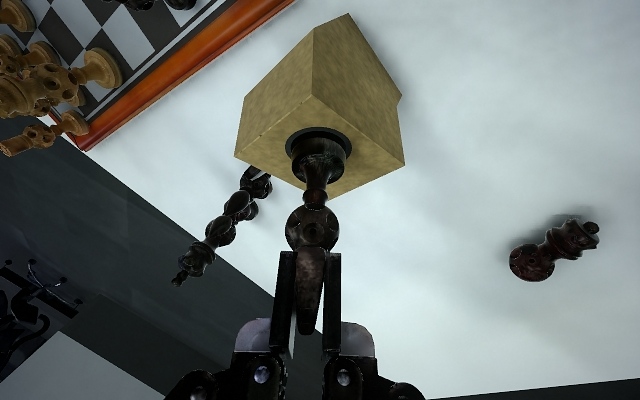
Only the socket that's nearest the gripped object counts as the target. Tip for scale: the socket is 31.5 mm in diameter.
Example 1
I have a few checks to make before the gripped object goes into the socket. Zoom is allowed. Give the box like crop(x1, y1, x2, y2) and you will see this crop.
crop(180, 70, 490, 380)
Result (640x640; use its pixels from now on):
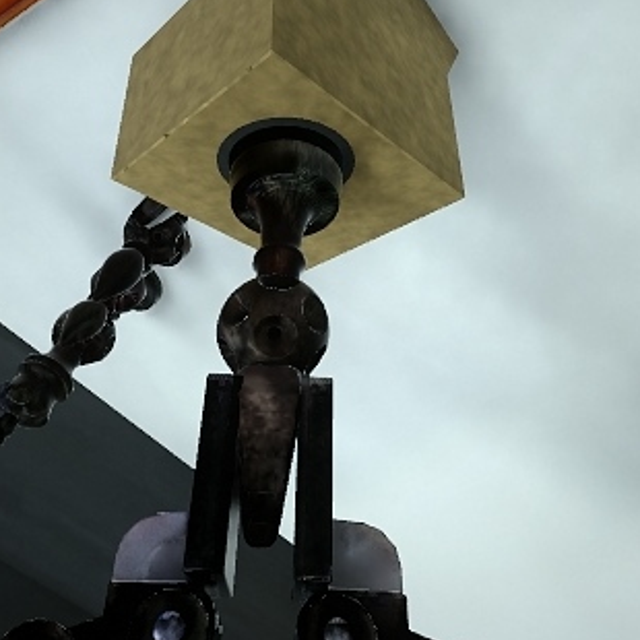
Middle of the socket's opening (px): (285, 164)
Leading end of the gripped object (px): (286, 179)
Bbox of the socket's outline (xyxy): [228, 125, 343, 197]
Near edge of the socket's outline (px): (286, 125)
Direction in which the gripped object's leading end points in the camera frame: [0.03, -0.80, 0.59]
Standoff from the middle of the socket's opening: 6.2 mm
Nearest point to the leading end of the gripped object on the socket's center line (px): (285, 182)
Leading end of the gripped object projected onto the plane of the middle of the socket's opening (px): (286, 160)
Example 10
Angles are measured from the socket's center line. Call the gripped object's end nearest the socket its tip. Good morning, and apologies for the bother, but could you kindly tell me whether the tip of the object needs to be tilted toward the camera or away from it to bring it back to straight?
Toward
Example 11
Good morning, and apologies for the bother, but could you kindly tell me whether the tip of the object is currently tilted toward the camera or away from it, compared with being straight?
Away
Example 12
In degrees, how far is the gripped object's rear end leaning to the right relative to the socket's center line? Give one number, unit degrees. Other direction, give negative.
-1
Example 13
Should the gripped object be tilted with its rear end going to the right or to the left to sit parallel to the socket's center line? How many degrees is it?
Right, 1°
